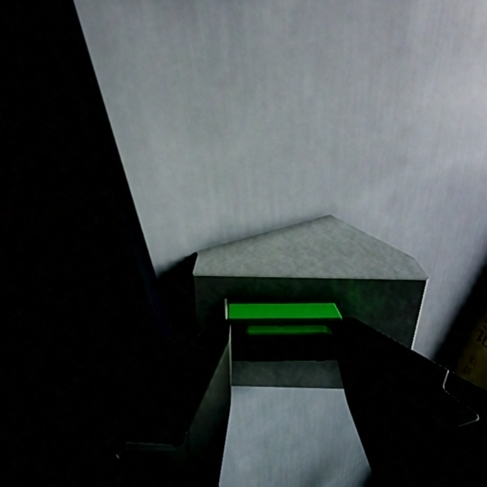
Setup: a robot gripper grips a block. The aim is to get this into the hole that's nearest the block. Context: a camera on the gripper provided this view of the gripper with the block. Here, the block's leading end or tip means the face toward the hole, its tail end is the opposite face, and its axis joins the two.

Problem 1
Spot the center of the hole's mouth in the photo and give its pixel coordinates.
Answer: (281, 324)
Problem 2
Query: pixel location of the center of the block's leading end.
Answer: (281, 323)
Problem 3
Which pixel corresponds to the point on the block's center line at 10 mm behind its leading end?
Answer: (285, 343)
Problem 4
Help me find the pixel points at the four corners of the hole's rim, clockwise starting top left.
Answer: (224, 298), (341, 301), (335, 349), (225, 346)
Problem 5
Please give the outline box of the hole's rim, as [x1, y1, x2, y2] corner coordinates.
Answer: [224, 298, 341, 349]
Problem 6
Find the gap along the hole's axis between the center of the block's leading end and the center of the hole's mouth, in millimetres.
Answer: 6.7
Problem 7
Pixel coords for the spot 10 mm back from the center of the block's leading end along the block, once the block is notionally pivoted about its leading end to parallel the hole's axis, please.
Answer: (283, 347)
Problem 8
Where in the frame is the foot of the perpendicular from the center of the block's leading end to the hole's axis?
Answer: (282, 339)
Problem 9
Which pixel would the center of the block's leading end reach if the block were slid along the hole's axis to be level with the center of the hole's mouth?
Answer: (280, 309)
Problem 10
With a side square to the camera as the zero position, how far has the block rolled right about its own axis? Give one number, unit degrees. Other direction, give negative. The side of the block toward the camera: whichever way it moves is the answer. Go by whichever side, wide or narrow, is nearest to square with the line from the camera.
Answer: 10.9
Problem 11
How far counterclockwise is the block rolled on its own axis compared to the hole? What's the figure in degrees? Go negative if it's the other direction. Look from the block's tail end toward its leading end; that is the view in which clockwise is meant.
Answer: 0.5
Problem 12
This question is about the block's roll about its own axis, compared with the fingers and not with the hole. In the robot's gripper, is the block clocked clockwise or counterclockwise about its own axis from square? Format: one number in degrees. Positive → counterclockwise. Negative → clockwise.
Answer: -0.5
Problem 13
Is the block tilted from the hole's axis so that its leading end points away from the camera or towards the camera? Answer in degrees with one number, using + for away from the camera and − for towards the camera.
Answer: 5.9
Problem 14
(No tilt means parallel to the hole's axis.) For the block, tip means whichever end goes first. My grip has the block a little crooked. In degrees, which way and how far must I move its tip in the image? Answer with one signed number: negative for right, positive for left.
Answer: -3.0°
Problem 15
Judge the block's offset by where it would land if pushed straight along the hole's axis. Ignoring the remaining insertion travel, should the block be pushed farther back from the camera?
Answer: Yes.
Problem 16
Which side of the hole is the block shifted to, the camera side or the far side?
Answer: The camera side, 5.4 mm.
